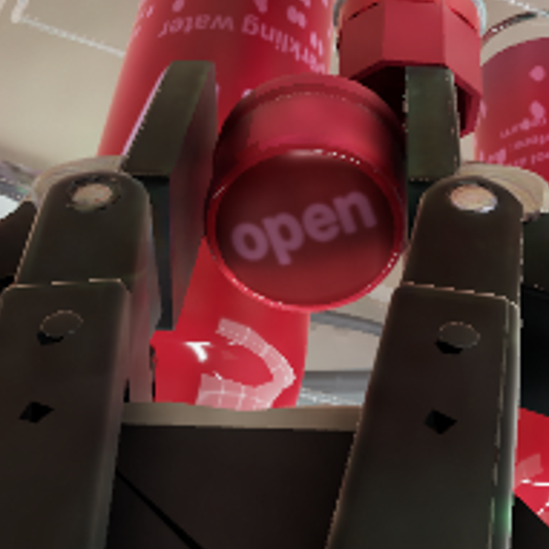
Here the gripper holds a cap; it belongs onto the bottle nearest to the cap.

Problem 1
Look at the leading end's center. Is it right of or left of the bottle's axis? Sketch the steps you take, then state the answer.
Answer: Leading end at [312, 159], bottle at [406, 108]
Gap along the axis ≈ 9.9 mm
Pushed straight on, it lands at [317, 106]
Its miss has a component of 89.0 px left
Scale that way ≈ 6.37 px/mm
Offset = 89.0 / 6.37 = 14.0 mm
Answer: Left

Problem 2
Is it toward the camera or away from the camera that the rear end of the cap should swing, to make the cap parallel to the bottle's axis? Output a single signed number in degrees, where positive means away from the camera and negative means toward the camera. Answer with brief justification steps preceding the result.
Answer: If it were straight, the cap would be seen about 55° from end-on
It's seen about 32° from end-on
Its rear end leans 55 - 32 = 23° toward the camera, so its leading end points away from the camera
Answer: 23

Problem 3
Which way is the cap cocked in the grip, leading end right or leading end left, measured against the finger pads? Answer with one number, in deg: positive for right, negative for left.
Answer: 0
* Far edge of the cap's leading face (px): [309, 242]
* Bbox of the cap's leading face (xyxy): [215, 72, 409, 242]
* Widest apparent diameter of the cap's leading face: 194 px
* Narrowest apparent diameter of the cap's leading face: 170 px
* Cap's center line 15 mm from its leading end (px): [306, 220]
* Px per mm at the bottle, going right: 6.4
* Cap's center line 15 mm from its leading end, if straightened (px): [303, 250]
